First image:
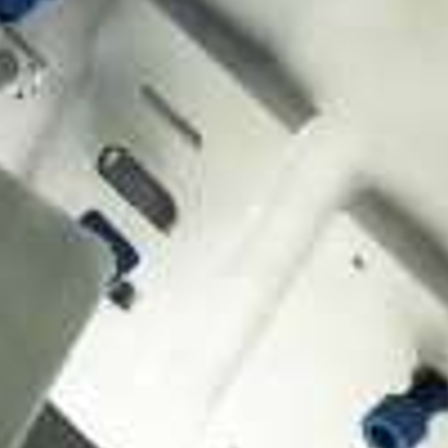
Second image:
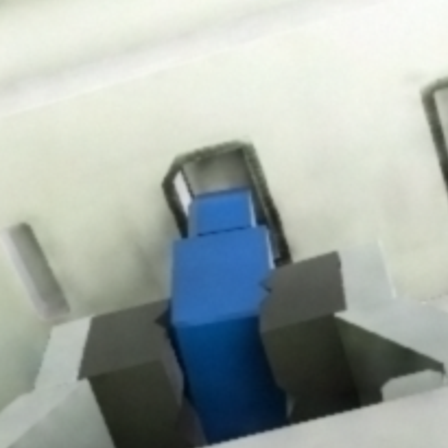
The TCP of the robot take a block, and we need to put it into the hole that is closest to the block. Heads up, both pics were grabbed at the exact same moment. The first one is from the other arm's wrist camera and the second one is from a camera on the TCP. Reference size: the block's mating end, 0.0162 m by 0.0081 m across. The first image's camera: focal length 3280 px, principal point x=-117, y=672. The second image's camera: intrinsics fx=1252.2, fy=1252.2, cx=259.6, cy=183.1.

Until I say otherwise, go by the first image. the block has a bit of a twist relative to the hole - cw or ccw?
cw
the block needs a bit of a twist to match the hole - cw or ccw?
ccw
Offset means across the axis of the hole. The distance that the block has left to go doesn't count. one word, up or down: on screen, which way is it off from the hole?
down
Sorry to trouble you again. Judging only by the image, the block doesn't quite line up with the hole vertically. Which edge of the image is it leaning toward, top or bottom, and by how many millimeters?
Bottom, 4.8 mm
